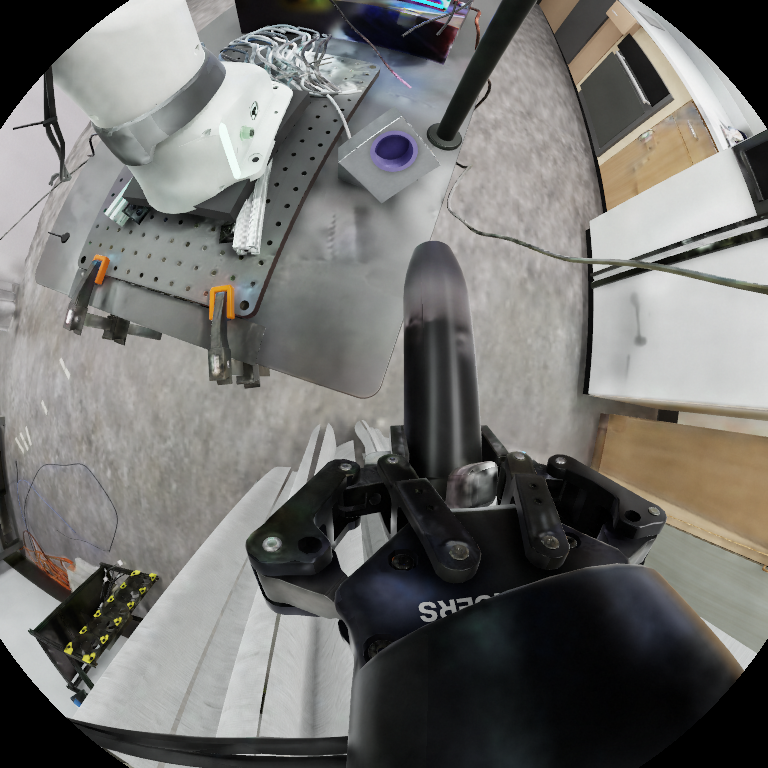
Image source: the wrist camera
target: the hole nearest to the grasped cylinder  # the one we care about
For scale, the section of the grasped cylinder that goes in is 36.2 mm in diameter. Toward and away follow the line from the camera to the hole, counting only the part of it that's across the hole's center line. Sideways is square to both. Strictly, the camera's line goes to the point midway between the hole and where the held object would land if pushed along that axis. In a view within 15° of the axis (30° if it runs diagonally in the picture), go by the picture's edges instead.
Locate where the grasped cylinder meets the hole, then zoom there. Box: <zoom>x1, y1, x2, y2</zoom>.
<zoom>220, 50, 640, 470</zoom>
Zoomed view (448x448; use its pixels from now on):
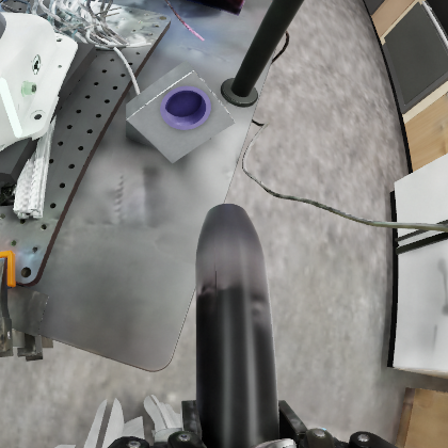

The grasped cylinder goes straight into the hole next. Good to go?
Not yet. Tilt the grasped cylinder's back end 10.5 degrees right and 7.6 degrees closer to the camera, pivoting on its leading end. Move the grasped cylinder 12.7 mm closer to the camera. Then push it straight in.

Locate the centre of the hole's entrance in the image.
(185, 108)

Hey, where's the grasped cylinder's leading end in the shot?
(226, 215)

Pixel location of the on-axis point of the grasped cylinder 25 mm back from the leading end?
(229, 248)

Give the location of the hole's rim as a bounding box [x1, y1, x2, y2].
[165, 90, 206, 125]

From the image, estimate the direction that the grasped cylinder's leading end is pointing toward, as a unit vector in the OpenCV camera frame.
[0.02, -0.96, 0.29]

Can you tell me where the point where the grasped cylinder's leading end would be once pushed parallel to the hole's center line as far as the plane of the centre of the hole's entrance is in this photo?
(190, 119)

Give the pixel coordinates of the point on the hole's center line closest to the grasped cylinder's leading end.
(221, 199)

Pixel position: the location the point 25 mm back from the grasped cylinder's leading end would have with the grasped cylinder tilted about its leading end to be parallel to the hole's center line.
(235, 243)

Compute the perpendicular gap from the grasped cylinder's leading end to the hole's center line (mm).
12.7
